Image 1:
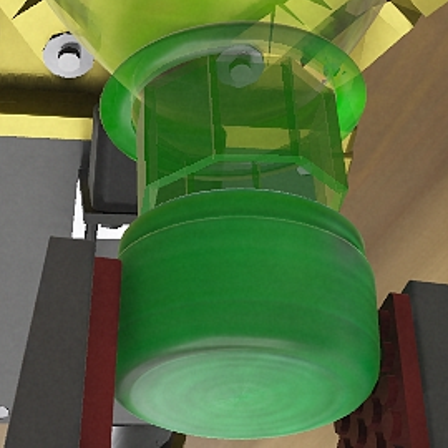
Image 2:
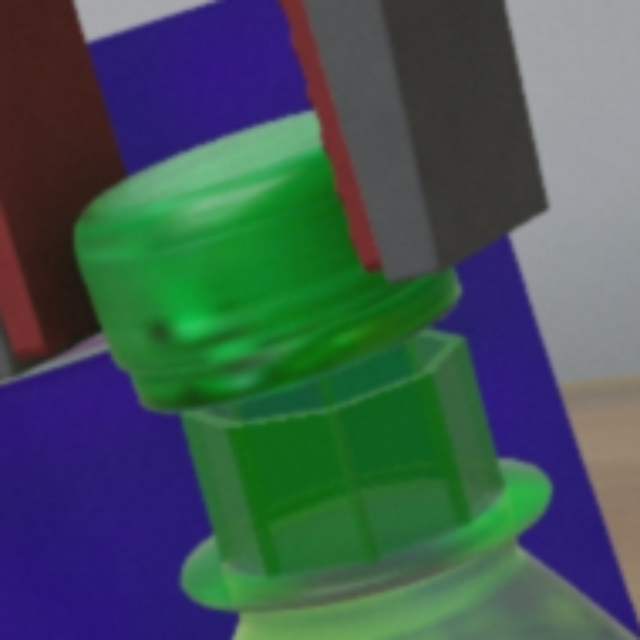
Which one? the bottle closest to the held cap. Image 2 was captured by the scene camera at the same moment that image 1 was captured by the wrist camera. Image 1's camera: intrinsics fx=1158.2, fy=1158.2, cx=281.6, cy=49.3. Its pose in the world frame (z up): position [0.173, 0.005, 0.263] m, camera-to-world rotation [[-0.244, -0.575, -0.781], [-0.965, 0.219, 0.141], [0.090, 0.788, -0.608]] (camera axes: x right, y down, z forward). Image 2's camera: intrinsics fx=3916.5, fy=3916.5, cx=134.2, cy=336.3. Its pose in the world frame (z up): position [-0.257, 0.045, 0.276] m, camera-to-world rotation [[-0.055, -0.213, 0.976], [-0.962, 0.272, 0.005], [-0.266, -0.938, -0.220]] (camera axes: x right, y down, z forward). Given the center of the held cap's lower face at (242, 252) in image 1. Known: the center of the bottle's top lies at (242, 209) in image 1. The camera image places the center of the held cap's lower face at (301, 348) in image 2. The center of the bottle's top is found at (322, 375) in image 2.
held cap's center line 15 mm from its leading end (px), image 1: (241, 377)
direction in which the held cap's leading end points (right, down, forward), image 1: [-0.01, -0.78, 0.63]
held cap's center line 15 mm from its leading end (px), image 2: (241, 179)
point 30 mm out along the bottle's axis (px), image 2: (228, 33)
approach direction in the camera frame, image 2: [0.27, 0.94, 0.22]
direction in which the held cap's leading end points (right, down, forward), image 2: [0.33, 0.92, 0.18]
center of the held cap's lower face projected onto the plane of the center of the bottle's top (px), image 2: (312, 388)
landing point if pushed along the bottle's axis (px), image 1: (240, 224)
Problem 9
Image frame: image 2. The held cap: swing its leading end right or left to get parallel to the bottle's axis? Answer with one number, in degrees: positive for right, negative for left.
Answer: -4
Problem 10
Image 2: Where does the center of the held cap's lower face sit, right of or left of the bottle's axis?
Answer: left
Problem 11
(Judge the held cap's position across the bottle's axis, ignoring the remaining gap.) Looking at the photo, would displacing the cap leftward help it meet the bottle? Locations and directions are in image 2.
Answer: No
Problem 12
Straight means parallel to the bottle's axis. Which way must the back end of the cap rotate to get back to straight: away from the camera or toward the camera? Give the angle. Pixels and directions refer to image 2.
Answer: Toward the camera, 2°
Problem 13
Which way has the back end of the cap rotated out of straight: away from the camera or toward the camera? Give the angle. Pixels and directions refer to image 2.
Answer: Away from the camera, 2°
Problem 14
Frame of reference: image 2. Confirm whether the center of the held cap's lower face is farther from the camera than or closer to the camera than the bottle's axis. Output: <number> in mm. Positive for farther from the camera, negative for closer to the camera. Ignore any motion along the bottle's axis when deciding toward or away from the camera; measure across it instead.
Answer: -3.4
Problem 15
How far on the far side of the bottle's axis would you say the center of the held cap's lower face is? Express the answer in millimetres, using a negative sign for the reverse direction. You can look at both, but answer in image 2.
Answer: -3.4
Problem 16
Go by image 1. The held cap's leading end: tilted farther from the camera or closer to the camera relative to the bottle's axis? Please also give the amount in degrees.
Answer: farther, 1°
